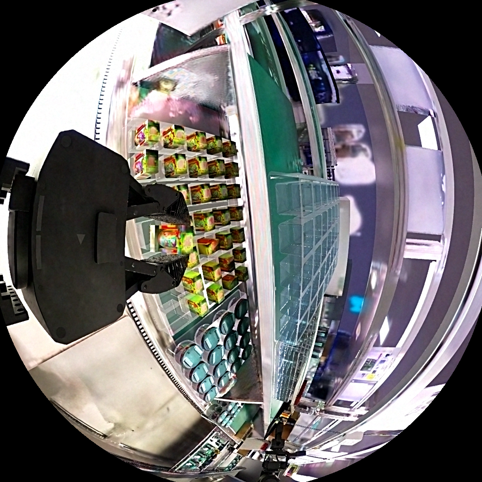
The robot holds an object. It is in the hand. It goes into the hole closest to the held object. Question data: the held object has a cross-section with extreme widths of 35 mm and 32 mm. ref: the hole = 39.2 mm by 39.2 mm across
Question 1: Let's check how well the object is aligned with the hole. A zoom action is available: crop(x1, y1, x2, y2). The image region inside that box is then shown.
crop(110, 180, 210, 280)
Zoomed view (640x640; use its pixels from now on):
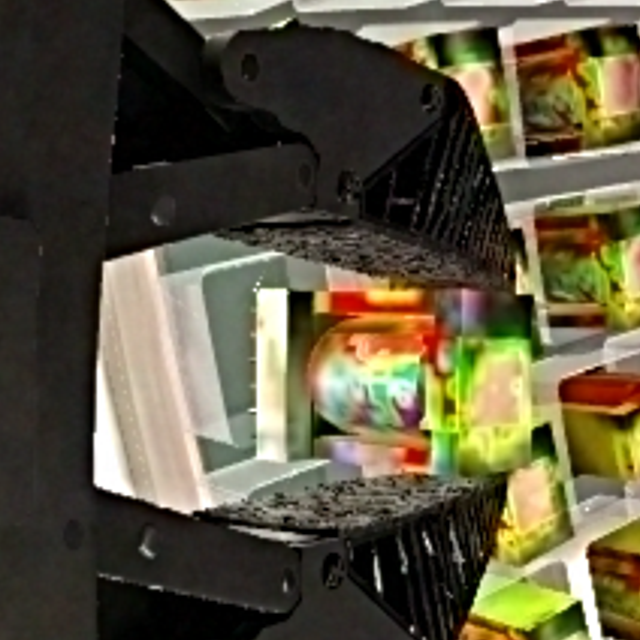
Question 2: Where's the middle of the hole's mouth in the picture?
(293, 341)
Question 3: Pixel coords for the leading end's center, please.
(307, 372)
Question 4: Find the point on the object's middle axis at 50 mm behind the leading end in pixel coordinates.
(488, 381)
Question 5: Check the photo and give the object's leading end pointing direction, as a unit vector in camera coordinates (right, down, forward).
[-0.93, -0.04, 0.38]
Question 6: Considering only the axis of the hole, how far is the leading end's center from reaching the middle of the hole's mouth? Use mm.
18.3 mm
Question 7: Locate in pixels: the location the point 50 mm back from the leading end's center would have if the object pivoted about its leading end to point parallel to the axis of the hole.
(450, 385)
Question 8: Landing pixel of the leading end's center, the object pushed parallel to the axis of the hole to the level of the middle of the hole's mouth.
(267, 368)
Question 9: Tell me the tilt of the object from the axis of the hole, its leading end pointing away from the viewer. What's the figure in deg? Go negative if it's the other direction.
-10
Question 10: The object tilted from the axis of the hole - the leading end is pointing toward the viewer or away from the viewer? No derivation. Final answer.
toward
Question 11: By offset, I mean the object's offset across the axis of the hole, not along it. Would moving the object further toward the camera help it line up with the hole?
No
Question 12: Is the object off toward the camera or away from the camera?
toward the camera
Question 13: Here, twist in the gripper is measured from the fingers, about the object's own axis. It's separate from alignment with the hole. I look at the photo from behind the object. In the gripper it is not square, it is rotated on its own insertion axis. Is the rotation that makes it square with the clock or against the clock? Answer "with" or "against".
with
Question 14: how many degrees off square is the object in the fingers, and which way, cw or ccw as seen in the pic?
2° ccw
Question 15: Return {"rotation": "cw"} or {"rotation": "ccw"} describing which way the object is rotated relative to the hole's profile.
{"rotation": "cw"}
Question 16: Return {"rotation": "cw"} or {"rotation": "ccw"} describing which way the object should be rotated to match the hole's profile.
{"rotation": "ccw"}
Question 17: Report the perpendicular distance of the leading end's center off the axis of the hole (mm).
8.8 mm
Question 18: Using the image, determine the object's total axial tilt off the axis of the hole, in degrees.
10°
